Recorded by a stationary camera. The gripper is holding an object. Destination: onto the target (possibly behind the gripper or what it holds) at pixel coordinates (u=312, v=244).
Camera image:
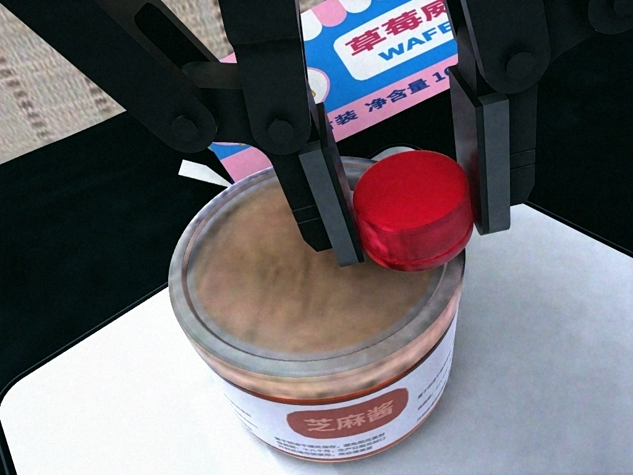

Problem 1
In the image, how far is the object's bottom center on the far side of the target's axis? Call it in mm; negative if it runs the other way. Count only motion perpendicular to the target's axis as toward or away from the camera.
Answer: -3.7

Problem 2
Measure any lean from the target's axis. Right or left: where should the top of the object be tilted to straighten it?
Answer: right

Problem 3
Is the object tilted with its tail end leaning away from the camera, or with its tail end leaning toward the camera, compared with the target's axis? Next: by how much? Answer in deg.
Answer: Toward, 1°

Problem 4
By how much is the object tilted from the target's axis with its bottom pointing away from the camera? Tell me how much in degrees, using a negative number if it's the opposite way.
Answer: 1
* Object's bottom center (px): (415, 227)
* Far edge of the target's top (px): (312, 157)
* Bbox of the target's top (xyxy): [168, 156, 465, 380]
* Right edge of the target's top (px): (462, 229)
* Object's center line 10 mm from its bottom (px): (410, 200)
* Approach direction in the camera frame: [0.14, 0.70, 0.70]
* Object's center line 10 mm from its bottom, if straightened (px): (416, 199)
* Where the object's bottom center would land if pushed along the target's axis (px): (415, 243)
